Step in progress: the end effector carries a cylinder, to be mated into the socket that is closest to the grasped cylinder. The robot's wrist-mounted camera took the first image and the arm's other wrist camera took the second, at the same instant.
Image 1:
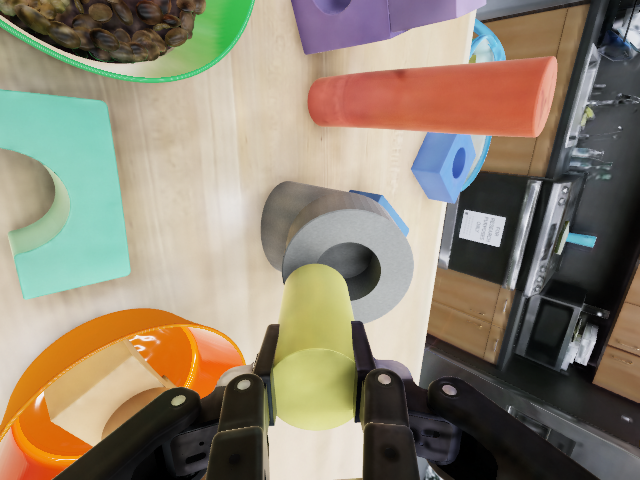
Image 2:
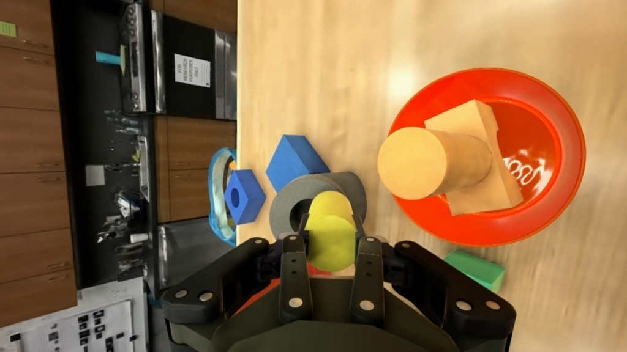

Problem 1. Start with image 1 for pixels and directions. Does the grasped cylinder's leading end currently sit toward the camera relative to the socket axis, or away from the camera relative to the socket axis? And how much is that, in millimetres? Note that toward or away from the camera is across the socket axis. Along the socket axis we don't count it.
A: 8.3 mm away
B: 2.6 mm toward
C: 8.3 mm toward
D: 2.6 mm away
A
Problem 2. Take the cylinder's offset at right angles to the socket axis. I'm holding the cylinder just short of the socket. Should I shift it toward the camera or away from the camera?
I should shift it toward the camera.
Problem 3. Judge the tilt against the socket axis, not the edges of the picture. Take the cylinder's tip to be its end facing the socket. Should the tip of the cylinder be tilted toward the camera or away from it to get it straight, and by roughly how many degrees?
Toward the camera, 3°
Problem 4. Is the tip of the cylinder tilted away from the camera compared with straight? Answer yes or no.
yes
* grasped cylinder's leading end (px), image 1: x=315, y=293
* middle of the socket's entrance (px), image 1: x=347, y=272
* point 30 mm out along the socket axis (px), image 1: x=353, y=301
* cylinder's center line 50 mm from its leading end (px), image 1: x=315, y=348
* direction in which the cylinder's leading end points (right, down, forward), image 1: [-0.01, -0.34, 0.94]
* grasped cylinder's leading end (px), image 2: x=330, y=210
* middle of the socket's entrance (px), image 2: x=310, y=219
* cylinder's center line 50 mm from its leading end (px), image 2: x=330, y=230
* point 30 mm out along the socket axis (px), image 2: x=307, y=228
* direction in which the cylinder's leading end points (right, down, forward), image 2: [0.07, -0.15, 0.99]
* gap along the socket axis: 5.5 mm
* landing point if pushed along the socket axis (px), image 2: x=330, y=209
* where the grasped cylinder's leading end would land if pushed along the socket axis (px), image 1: x=315, y=288
